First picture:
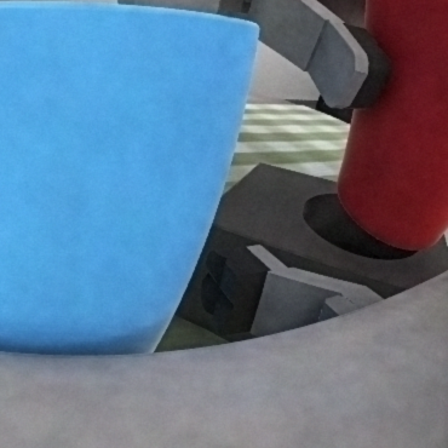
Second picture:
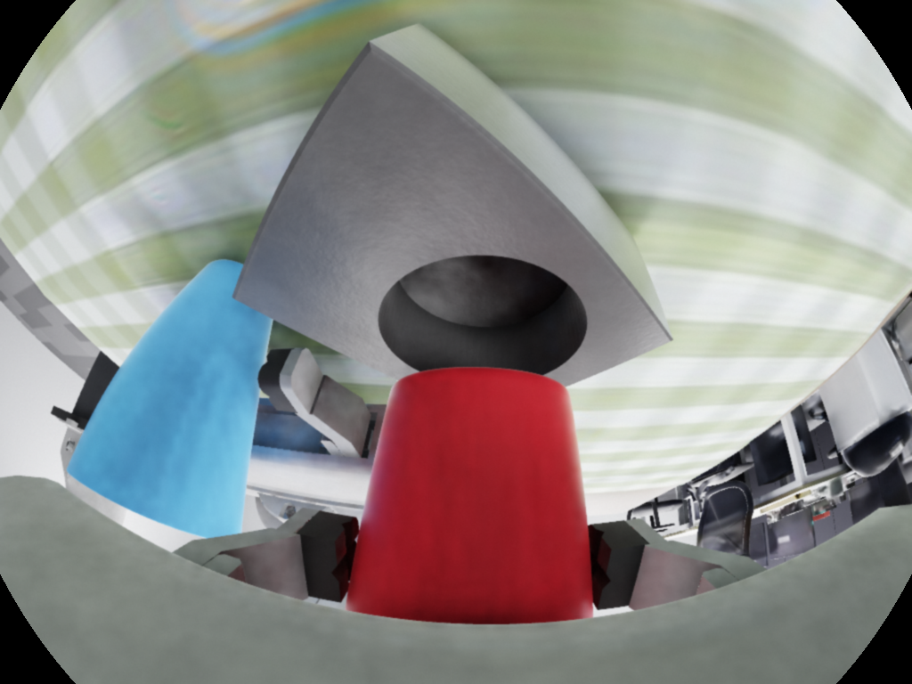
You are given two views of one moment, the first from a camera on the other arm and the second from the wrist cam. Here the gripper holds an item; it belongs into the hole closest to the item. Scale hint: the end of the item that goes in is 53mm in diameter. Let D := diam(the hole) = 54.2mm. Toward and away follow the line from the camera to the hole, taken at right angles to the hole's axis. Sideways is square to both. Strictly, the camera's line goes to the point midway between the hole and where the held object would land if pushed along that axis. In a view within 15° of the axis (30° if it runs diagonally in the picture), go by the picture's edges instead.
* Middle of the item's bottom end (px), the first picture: (389, 207)
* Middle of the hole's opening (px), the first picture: (363, 221)
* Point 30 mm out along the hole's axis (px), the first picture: (384, 146)
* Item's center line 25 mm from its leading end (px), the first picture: (417, 145)
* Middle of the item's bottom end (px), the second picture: (480, 392)
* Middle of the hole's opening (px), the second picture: (482, 335)
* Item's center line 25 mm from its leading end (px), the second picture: (476, 487)
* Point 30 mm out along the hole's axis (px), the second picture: (478, 447)
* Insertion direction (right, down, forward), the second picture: [0.07, -0.81, 0.58]
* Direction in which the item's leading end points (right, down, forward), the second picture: [0.05, -0.92, 0.38]
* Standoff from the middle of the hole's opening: 11.1 mm
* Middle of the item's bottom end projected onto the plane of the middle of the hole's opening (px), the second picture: (481, 358)
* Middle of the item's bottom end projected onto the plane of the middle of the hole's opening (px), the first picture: (379, 234)
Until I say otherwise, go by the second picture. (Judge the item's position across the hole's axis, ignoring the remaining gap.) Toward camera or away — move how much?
10.6 mm toward the camera.
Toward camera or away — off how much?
10.6 mm away from the camera.
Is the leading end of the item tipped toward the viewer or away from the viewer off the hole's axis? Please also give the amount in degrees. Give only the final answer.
Toward, 13°
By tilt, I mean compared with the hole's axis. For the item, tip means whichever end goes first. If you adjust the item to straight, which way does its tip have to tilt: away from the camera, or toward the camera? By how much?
Away from the camera, 13 degrees
